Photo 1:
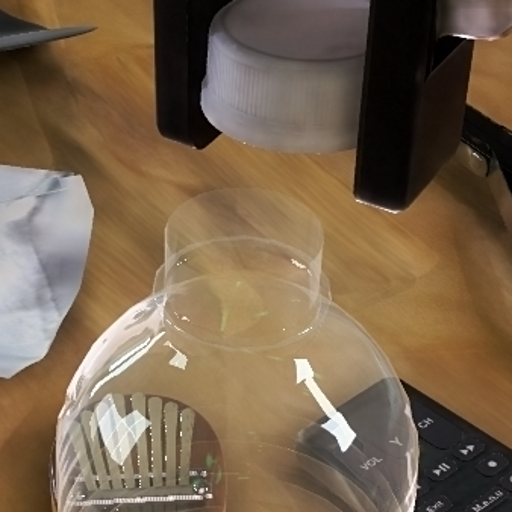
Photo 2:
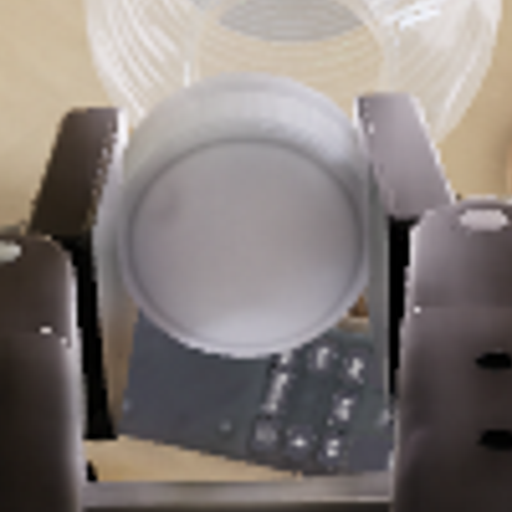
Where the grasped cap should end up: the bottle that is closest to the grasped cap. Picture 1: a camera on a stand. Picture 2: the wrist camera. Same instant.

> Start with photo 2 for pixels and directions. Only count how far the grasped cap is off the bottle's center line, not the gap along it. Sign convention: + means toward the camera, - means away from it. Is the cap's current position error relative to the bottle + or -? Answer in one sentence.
The error is -.

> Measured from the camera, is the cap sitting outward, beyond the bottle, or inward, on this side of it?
Outward

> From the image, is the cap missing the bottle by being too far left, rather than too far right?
Yes

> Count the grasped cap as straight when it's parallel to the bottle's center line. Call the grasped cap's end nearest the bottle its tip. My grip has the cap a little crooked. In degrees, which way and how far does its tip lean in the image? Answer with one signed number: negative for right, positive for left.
3°

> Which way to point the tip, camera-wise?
Away from the camera.

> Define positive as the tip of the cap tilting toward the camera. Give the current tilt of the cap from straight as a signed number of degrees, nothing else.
4
